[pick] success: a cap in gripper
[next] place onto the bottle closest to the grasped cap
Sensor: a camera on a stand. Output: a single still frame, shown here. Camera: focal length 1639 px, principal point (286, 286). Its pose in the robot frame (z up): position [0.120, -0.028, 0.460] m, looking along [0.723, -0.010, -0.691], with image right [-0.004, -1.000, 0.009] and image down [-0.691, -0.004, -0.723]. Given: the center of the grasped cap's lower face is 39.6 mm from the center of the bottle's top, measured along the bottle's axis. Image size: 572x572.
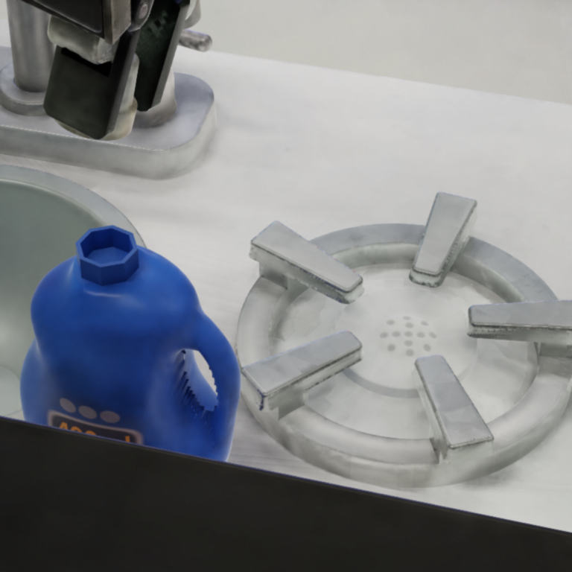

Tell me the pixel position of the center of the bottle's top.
(106, 245)
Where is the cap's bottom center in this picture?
(91, 121)
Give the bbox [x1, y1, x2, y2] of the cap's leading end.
[50, 100, 131, 141]
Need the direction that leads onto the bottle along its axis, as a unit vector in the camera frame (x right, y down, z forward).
[-0.01, 0.72, 0.69]
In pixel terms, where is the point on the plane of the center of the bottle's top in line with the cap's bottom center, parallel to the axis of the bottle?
(100, 218)
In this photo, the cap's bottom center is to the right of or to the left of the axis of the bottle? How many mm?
1.2 mm left
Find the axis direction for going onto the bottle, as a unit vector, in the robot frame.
[0.00, 0.00, -1.00]
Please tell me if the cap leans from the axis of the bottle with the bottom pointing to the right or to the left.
left
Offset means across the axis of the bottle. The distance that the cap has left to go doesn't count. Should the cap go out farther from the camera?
No
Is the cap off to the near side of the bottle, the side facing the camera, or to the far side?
far
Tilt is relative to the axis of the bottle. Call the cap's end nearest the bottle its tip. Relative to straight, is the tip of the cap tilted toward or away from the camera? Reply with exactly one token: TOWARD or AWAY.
TOWARD
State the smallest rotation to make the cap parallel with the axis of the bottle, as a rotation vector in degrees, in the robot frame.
[-16, -12, 0]
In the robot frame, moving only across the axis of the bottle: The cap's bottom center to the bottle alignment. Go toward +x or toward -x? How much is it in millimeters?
12.7 mm -x
